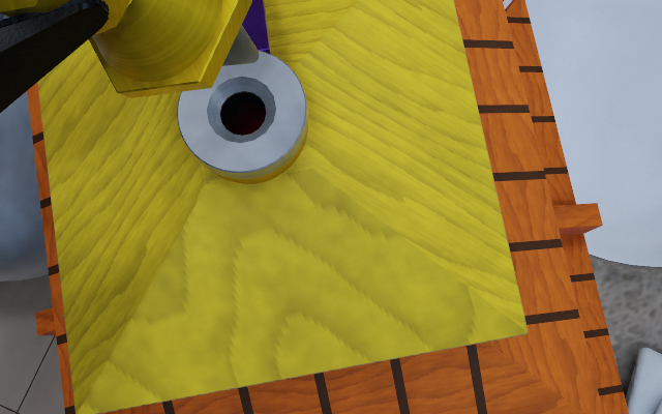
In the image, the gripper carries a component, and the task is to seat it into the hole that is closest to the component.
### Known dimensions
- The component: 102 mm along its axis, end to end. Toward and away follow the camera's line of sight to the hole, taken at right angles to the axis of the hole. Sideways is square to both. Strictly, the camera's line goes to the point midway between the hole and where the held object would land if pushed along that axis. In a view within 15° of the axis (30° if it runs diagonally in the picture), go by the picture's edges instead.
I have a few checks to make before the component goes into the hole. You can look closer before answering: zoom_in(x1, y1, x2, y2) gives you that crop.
zoom_in(170, 0, 370, 200)
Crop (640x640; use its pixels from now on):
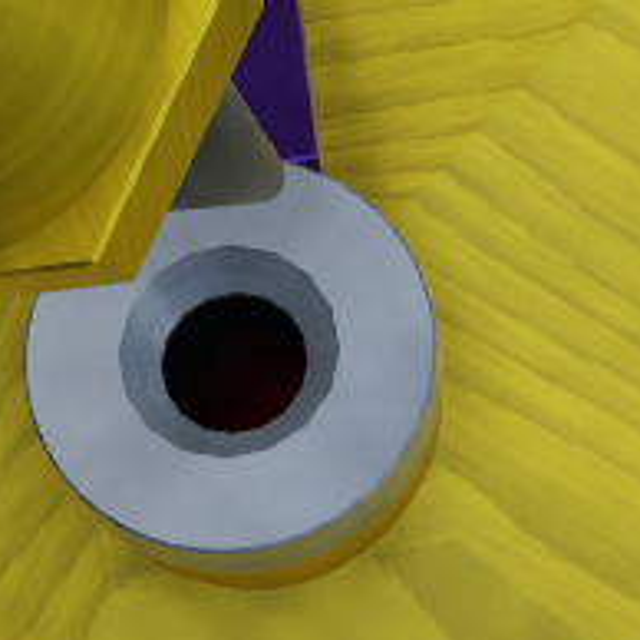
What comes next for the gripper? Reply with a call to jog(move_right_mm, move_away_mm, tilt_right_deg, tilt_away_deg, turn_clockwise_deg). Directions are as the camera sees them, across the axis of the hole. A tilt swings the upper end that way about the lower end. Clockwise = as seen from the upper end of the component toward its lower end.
jog(-6.8, -4.7, 20, -1, 0)
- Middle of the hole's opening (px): (228, 350)
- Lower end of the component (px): (261, 177)
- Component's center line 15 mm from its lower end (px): (153, 122)
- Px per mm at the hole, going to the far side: 13.2
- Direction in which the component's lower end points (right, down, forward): [0.39, 0.10, 0.92]
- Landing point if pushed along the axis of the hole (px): (292, 258)
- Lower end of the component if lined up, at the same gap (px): (194, 276)
